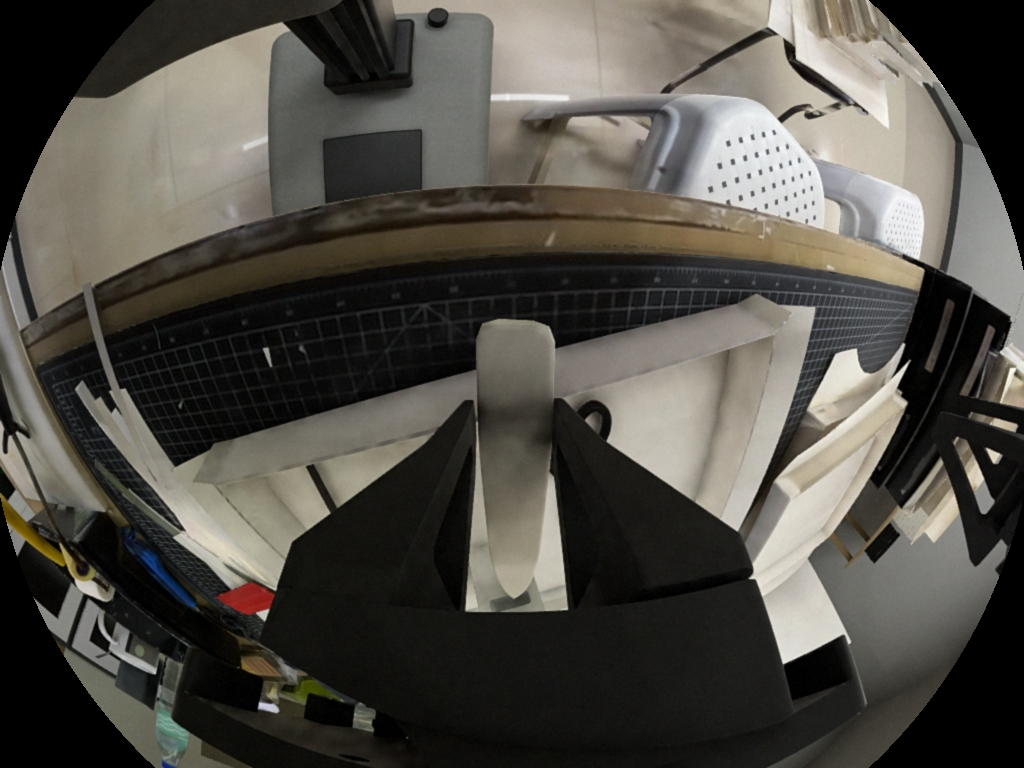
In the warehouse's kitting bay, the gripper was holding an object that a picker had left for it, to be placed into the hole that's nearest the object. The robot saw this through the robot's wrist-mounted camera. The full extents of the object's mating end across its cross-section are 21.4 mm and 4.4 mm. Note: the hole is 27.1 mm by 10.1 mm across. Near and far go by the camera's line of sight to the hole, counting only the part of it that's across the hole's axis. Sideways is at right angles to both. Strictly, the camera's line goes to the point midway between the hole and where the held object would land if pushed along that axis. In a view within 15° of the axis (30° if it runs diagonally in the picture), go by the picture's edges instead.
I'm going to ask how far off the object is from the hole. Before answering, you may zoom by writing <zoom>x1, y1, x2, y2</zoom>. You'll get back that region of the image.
<zoom>440, 520, 550, 630</zoom>
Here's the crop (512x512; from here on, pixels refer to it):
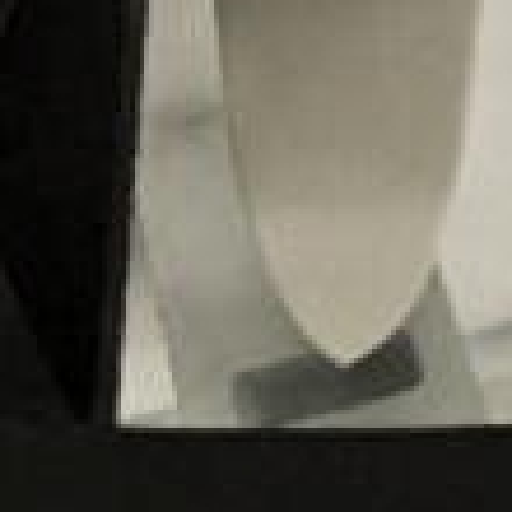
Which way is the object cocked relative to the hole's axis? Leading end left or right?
left
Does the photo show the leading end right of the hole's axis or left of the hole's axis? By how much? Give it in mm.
right, 4 mm
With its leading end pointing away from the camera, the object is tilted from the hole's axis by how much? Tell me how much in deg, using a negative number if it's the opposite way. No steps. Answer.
+5
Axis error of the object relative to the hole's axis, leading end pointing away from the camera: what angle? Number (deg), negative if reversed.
+5
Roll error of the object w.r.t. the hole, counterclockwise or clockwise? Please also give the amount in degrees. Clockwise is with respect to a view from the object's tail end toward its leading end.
clockwise, 21 deg
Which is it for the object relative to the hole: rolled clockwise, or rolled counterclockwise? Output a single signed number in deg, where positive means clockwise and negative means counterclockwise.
+21
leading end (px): (344, 355)
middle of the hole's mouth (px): (326, 382)
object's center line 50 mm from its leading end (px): (347, 198)
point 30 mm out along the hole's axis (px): (283, 300)
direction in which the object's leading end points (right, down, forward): [0.00, 0.82, 0.57]
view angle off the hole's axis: 24 deg
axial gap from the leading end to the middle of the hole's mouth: 8 mm
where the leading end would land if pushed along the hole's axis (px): (353, 374)
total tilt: 10 deg
